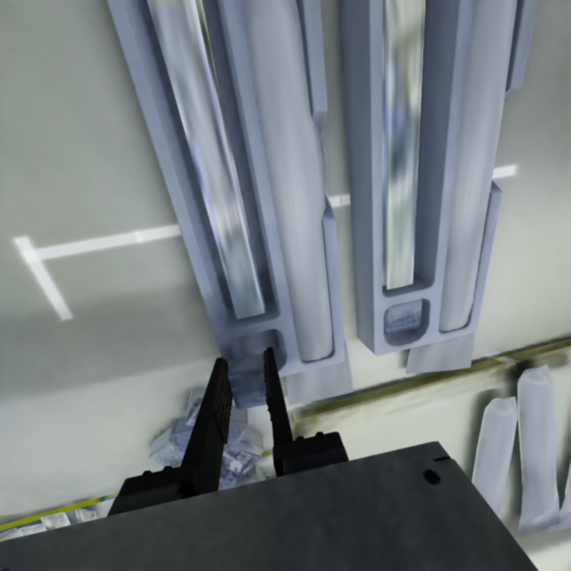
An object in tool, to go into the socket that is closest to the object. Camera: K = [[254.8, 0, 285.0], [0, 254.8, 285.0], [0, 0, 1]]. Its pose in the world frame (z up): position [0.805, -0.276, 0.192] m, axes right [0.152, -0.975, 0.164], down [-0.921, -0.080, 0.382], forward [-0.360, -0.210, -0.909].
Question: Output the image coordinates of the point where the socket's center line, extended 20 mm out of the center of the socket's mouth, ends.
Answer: [261, 372]

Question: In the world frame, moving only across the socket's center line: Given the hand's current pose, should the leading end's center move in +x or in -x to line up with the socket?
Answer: +x

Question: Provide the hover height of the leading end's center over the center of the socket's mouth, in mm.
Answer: 2.7 mm

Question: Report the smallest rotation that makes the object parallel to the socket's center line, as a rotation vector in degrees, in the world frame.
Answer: [3, 0, 0]

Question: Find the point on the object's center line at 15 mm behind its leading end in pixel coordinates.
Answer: [251, 388]

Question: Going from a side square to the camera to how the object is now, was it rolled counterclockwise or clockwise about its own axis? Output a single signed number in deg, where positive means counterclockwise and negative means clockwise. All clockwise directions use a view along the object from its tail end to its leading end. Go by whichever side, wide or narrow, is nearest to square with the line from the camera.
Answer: 11.8

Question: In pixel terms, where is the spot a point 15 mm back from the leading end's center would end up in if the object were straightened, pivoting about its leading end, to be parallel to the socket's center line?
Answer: [252, 388]

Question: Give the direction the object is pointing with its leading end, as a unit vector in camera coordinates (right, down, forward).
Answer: [-0.11, -0.38, 0.92]

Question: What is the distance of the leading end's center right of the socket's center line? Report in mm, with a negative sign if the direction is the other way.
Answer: -7.0

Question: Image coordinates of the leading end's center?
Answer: [251, 372]

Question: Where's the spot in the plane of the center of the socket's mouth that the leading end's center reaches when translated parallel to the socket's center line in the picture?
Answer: [251, 370]

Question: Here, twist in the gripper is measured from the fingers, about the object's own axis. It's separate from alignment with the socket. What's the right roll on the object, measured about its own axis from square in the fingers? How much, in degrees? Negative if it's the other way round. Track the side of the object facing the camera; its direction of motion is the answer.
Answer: 0.7

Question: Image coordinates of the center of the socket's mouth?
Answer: [259, 353]

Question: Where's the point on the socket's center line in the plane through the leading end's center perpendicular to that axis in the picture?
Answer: [260, 356]

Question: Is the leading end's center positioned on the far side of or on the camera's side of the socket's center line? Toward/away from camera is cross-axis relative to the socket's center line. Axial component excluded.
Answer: far side

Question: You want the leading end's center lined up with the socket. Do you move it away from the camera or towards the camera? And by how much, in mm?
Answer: towards, 14.2 mm

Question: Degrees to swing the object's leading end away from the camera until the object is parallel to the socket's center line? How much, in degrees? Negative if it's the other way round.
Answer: -0.6
